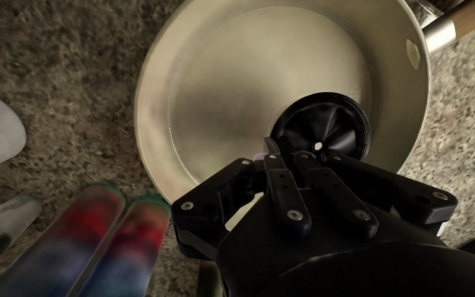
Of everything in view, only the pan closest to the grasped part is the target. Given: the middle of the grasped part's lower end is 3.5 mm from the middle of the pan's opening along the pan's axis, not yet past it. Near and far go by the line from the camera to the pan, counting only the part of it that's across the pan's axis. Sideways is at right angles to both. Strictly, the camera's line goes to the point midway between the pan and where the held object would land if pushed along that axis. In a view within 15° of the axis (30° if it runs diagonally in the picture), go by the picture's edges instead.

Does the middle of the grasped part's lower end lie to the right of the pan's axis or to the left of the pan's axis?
right

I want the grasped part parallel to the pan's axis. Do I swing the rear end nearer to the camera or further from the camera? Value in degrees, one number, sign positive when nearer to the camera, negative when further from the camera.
-4

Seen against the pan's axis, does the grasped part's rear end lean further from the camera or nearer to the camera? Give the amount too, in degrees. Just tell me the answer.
nearer, 4 deg

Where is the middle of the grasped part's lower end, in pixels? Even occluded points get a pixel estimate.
(308, 139)

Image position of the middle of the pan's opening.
(283, 142)

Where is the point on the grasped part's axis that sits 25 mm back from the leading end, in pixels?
(319, 148)

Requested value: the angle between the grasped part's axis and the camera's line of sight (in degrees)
28 deg

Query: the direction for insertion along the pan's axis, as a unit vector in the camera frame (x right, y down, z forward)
[-0.06, -0.43, 0.90]

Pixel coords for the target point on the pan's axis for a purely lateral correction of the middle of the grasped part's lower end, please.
(284, 143)

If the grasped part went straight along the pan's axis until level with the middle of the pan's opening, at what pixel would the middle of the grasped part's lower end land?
(307, 138)

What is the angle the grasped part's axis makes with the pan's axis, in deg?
5 deg

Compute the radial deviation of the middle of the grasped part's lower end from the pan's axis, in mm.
23.9 mm
